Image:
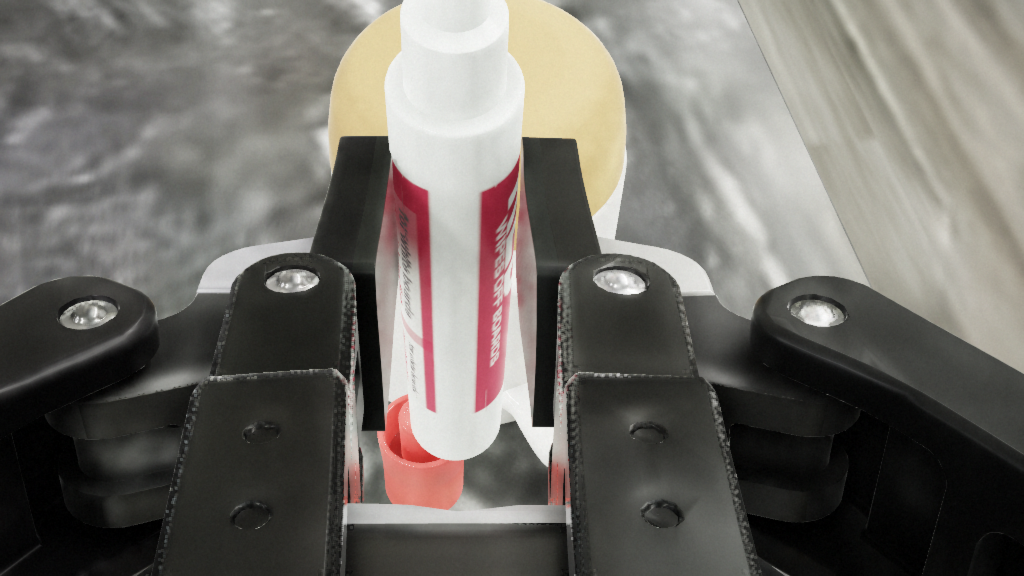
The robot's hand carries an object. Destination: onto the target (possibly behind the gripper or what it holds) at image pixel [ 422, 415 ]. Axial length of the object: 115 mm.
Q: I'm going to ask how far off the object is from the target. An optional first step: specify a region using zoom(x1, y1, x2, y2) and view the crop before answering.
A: zoom(310, 290, 580, 560)
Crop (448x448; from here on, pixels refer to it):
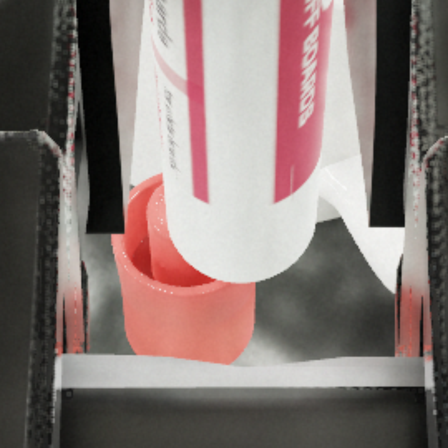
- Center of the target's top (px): (186, 207)
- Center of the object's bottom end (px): (241, 216)
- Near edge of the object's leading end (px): (243, 285)
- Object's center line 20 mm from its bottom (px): (241, 132)
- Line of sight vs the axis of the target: 34°
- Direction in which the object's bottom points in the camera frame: [-0.04, 0.54, 0.84]
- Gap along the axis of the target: 12.1 mm
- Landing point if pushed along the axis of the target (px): (241, 273)
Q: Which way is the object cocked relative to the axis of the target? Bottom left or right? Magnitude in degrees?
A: 1° right
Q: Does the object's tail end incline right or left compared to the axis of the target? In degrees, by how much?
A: 1° left
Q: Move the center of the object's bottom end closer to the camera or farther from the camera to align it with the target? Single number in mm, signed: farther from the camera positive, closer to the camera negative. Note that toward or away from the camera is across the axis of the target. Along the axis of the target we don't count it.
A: 9.4
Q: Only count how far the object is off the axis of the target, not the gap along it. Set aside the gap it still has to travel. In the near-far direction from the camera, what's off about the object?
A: It's too near the camera.
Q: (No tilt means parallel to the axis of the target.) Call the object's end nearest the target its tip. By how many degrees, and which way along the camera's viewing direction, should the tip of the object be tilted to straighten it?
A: 7° toward the camera
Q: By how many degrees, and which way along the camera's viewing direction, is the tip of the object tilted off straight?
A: 7° away from the camera
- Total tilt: 7°
